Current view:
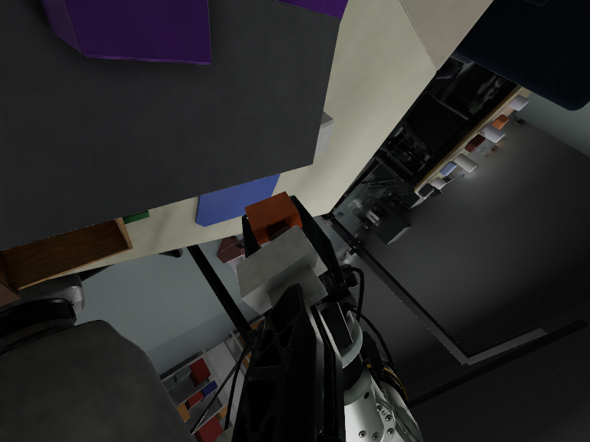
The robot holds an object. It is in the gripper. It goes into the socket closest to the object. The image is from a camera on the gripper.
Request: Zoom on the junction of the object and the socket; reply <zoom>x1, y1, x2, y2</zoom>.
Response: <zoom>230, 210, 350, 330</zoom>
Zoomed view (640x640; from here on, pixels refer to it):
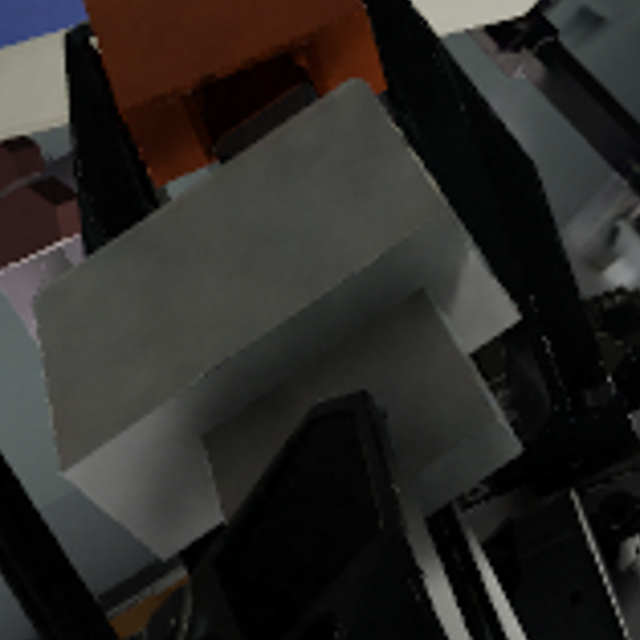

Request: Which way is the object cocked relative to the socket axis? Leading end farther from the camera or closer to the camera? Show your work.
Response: If it were straight, the object would be seen about 42° from end-on
It's seen about 35° from end-on
Its back end leans 42 - 35 = 7° closer to the camera, so its leading end points farther from the camera
So: farther

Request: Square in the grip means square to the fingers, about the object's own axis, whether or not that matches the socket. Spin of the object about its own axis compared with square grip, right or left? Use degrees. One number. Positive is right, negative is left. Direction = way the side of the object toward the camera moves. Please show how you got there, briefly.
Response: Across its leading end, its midline runs from x=227, y=151 to x=311, y=94
Square in the fingers, that would run from x=228, y=152 to x=311, y=94
So it's rolled about 1° right
So: +1

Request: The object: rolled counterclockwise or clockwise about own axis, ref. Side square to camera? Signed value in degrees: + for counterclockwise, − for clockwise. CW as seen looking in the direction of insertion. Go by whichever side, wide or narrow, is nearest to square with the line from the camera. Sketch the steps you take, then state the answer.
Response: Across its leading end, its midline runs from x=227, y=151 to x=311, y=94
Square to the camera, that would run from x=223, y=145 to x=314, y=100
So it's rolled about 10° counterclockwise
So: +10

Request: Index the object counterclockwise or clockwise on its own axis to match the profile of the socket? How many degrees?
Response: 14 deg clockwise

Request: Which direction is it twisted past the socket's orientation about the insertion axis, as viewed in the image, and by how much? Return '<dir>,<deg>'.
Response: counterclockwise,14

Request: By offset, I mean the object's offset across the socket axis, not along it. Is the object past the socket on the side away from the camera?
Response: Yes

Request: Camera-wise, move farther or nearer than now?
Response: Nearer

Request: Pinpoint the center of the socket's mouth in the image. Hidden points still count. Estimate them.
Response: x=259, y=100

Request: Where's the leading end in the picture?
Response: x=269, y=123

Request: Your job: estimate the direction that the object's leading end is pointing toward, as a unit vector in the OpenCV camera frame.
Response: [-0.30, -0.47, 0.83]

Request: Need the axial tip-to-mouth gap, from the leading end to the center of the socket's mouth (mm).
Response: 2.1

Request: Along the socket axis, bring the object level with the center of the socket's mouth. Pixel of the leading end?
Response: x=265, y=113

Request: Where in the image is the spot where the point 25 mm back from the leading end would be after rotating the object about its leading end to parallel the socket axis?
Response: x=332, y=264
